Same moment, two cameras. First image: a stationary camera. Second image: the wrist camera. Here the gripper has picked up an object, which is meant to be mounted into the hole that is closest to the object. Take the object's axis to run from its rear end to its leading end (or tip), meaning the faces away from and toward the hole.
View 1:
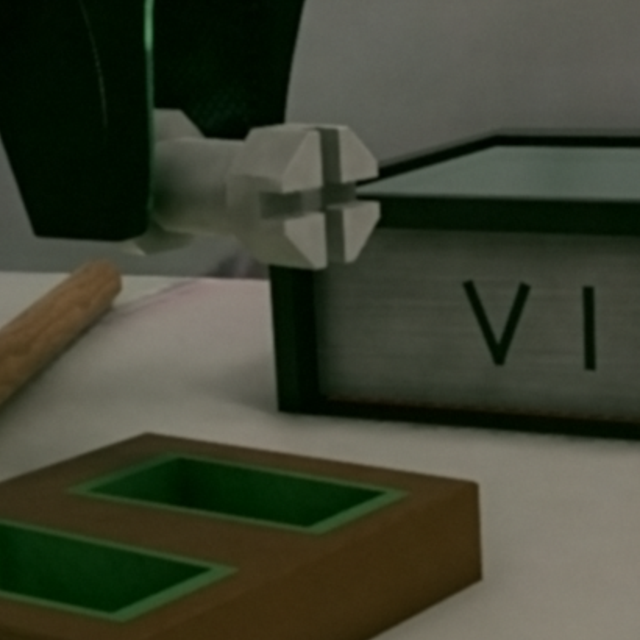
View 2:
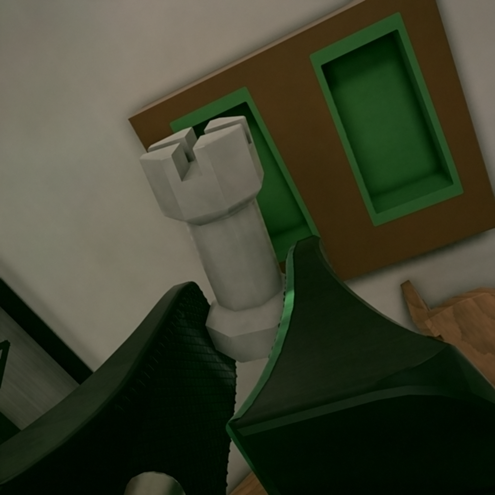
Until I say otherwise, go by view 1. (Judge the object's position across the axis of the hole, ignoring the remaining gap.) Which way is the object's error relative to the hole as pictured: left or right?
Right
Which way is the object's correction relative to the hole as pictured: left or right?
Left
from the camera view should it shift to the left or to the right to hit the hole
to the left
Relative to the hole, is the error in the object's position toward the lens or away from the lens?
Toward the lens
